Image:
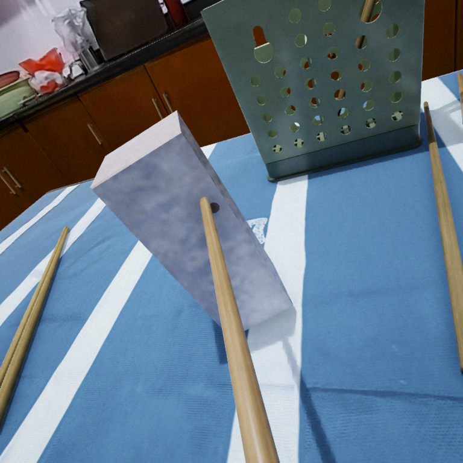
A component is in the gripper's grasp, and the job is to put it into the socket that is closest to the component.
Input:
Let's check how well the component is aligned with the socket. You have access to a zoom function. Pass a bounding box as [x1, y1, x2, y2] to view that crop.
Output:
[140, 150, 240, 250]
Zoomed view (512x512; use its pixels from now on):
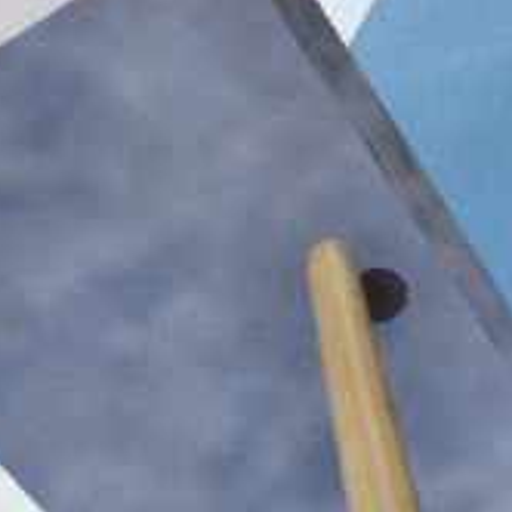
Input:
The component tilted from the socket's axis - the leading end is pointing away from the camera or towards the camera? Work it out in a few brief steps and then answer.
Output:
If it were straight, the component would be seen about 27° from end-on
It's seen about 30° from end-on
Its tail end leans 30 - 27 = 3° away from the camera, so its leading end points towards the camera
So: Towards
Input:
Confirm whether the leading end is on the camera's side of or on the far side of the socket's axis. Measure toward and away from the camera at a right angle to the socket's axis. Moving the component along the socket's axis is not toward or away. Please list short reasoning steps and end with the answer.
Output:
Leading end at (328, 253), socket at (377, 296)
Gap along the axis ≈ 2.8 mm
Pushed straight in, it lands at (324, 238)
Its miss has a component of 69.8 px towards the camera
Scale that way ≈ 11.11 px/mm
Offset = 69.8 / 11.11 = 6.3 mm
So: Camera's side
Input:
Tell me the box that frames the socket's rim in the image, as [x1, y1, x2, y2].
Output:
[346, 267, 408, 323]
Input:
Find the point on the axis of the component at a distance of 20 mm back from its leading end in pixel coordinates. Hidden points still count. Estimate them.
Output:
(360, 397)
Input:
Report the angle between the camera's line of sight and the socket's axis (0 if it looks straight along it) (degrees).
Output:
29°
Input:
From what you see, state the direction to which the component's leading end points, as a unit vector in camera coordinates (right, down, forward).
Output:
[-0.18, -0.57, 0.80]
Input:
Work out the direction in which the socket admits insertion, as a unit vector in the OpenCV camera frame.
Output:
[-0.18, -0.52, 0.83]
